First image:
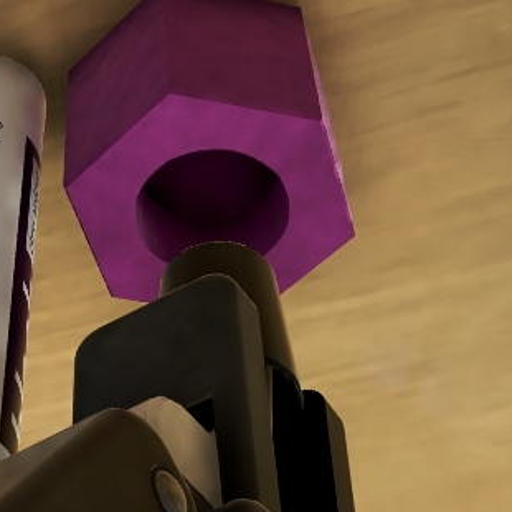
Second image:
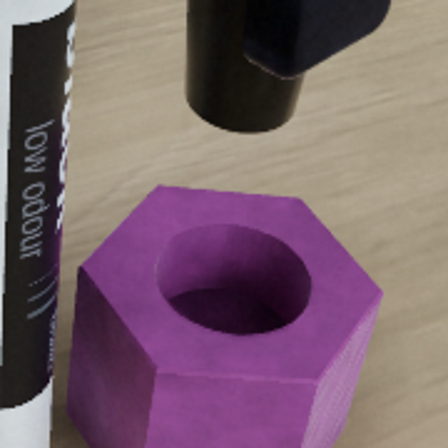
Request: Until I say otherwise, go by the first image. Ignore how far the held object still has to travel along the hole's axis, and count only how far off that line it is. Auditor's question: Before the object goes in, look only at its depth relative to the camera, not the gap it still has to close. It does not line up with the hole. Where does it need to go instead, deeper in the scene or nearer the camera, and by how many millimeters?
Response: Deeper in the scene, 7.8 mm
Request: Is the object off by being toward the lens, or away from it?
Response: Toward the lens, 7.8 mm.
